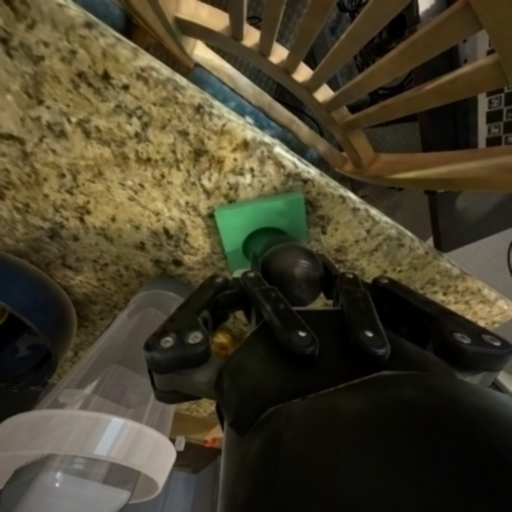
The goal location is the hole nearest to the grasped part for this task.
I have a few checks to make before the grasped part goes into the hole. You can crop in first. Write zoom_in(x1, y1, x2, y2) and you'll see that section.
zoom_in(220, 190, 350, 320)
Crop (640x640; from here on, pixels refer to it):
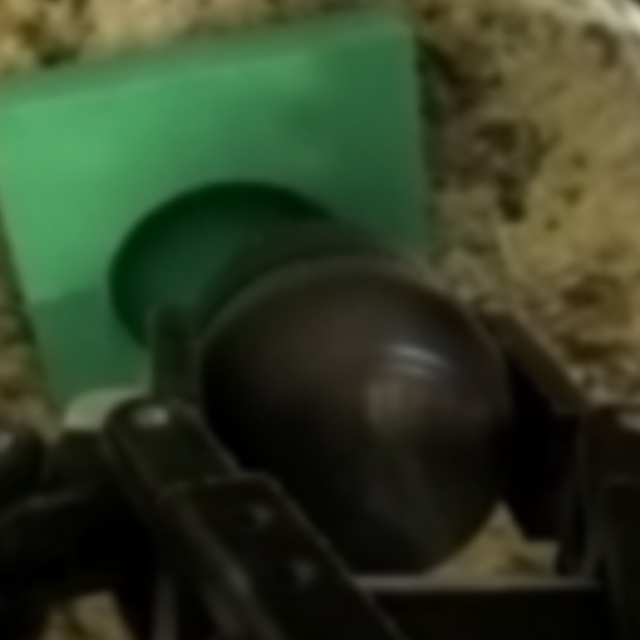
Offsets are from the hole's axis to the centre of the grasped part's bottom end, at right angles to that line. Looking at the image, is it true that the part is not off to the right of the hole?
No
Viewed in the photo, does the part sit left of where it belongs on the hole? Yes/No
No
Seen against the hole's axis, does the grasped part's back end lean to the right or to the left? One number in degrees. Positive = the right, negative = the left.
+1
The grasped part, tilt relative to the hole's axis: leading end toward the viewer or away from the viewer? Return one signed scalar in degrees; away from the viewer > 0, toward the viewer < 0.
+1
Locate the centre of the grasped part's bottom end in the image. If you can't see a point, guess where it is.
(317, 340)
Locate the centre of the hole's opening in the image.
(236, 307)
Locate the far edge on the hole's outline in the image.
(260, 415)
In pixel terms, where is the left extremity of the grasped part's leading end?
(188, 367)
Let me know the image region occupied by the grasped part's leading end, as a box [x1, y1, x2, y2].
[187, 218, 447, 448]
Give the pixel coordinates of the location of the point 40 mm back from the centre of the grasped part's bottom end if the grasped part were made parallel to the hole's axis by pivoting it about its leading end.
(355, 480)
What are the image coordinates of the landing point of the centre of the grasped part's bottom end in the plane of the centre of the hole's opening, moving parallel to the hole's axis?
(302, 287)
